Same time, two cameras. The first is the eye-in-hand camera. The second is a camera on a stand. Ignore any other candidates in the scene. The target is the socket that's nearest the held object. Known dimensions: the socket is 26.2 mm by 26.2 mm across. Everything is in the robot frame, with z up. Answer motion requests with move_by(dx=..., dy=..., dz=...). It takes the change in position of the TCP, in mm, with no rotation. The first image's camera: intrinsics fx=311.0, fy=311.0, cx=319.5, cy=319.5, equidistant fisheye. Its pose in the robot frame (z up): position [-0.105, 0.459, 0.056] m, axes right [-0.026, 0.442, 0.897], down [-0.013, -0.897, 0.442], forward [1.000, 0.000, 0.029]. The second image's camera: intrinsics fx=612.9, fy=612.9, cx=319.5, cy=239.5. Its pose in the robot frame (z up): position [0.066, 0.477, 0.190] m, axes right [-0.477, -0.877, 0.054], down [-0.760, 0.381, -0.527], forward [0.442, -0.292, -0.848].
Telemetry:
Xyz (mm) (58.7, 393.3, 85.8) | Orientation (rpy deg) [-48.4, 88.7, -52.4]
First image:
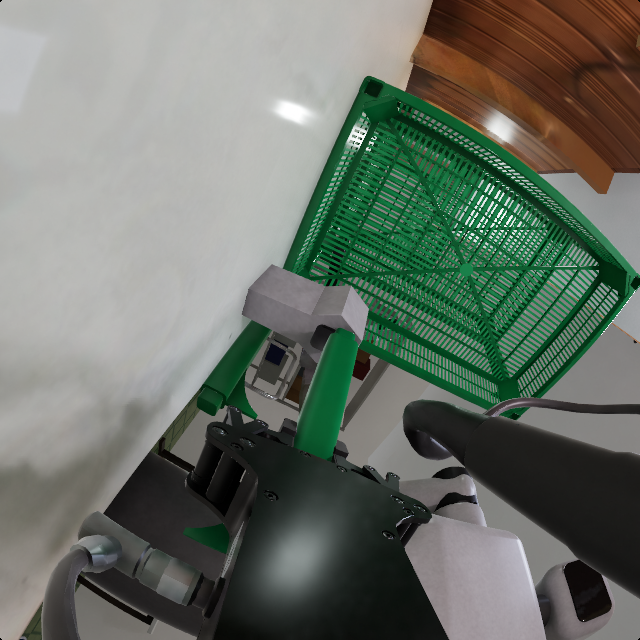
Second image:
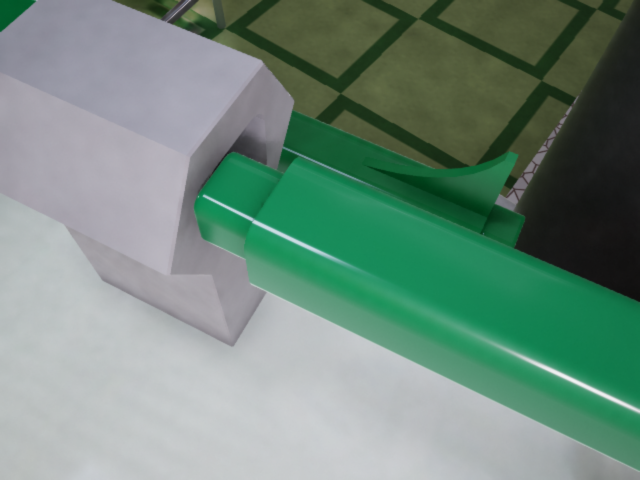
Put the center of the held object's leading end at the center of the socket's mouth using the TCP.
move_by(dx=8.4, dy=-8.1, dz=-9.3)

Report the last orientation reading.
[-48.4, 88.7, -52.4]

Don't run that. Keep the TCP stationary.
move_by(dx=0.0, dy=0.0, dz=0.0)
